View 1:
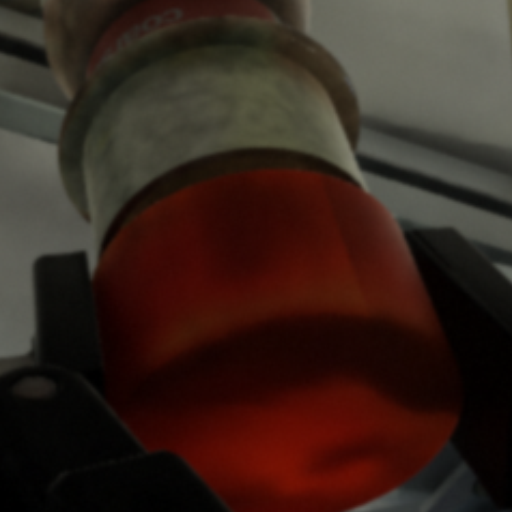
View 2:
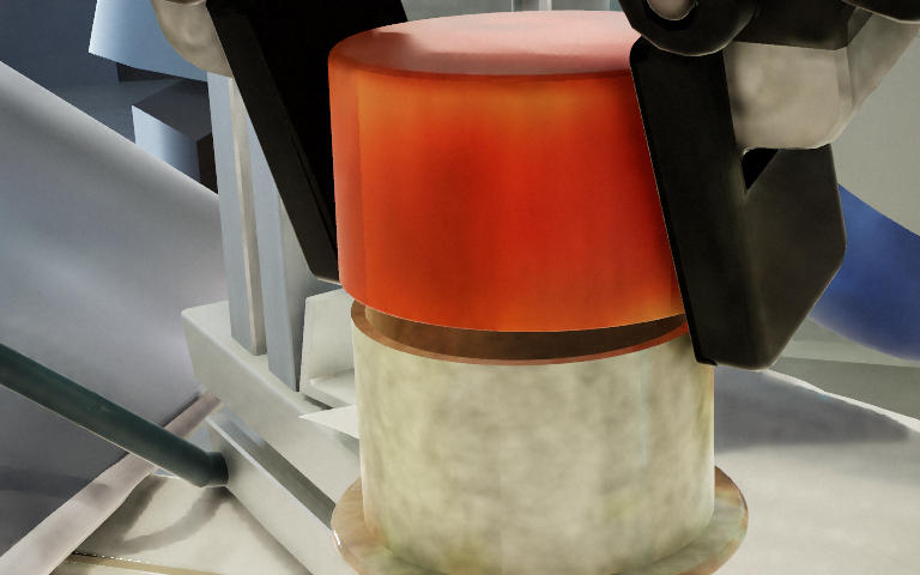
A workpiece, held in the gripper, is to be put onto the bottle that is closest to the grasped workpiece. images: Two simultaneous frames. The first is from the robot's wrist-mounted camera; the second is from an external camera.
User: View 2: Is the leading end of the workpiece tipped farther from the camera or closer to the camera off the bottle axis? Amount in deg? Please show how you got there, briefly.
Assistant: If it were straight, the workpiece would be seen about 72° from end-on
It's seen about 74° from end-on
Its rear end leans 74 - 72 = 2° farther from the camera, so its leading end points closer to the camera
Final answer: 2 degrees closer

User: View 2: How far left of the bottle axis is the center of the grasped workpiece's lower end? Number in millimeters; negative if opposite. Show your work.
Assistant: Leading end at (541, 271), bottle at (531, 301)
Gap along the axis ≈ 2.2 mm
Pushed straight on, it lands at (542, 291)
Its miss has a component of 11.6 px right
Scale that way ≈ 9.51 px/mm
Offset = 11.6 / 9.51 = 1.2 mm
Final answer: -1.2

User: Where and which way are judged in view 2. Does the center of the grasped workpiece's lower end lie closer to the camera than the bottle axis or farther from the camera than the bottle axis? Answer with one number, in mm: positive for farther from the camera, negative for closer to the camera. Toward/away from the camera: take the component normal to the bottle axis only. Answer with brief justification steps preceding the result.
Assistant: View 2: leading end at (541, 271), bottle at (531, 301)
View 1: leading end at (246, 286), bottle at (238, 257)
Let g be the gap along the axis, d the offset away from view 2's camera, and s the offset to the right in view 2
s ≈ 1.2 mm
In view 2 it looks 3.1 mm out along the axis: 0.95 g + 0.32 d = 3.1
In view 1 it looks 4.0 mm out along the axis: 0.71 g + 0.66 d + 0.25 s = 4.0
Solving: g = 2.2 mm, d = 3.3 mm
Final answer: 3.3
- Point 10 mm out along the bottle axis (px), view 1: (252, 311)
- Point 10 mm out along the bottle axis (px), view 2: (528, 209)
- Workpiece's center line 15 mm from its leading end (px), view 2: (538, 132)
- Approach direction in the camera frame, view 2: [0.04, 0.95, 0.31]
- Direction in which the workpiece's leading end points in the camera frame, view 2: [0.03, 0.96, 0.28]
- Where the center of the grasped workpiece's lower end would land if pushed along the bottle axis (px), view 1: (243, 275)
